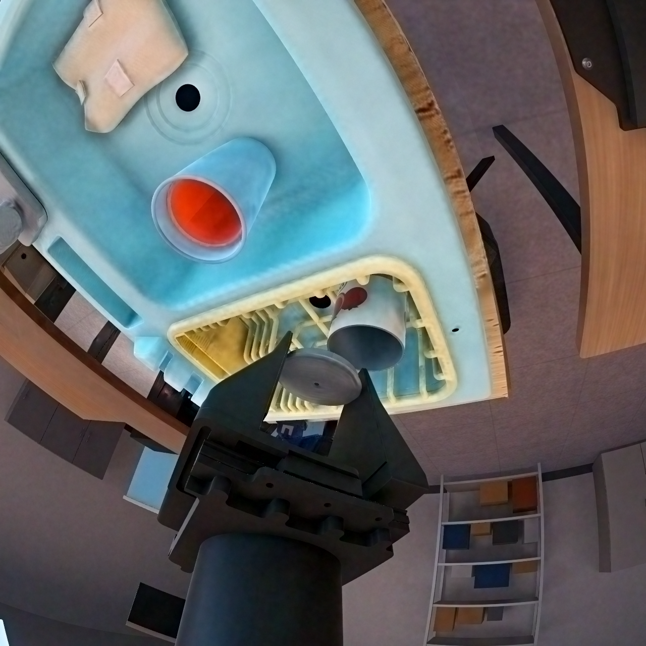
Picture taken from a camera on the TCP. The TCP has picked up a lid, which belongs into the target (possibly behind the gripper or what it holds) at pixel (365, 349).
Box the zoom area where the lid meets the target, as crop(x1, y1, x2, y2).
crop(180, 250, 420, 490)
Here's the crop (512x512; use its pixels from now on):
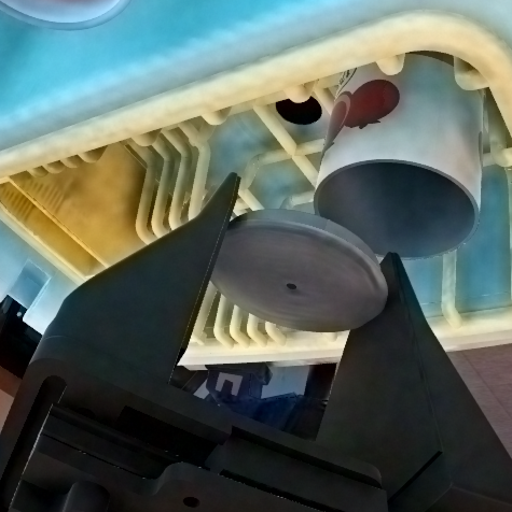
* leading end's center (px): [299, 261]
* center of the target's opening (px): [395, 213]
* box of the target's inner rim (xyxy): [317, 161, 474, 256]
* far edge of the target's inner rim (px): [384, 255]
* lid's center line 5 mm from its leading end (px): [294, 277]
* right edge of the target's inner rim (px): [473, 225]
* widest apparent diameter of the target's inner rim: 158 px
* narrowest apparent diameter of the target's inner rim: 94 px
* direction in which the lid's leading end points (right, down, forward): [0.23, -0.71, 0.66]
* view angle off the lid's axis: 56.8°
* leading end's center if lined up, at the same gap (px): [387, 275]
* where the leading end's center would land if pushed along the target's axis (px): [312, 199]
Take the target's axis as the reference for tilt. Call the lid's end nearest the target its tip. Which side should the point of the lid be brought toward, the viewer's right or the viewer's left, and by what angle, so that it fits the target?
The viewer's left, 3.3°
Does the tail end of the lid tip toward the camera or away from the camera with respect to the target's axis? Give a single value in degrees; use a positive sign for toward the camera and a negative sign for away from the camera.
2.2
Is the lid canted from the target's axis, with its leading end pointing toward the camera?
no
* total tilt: 4.0°
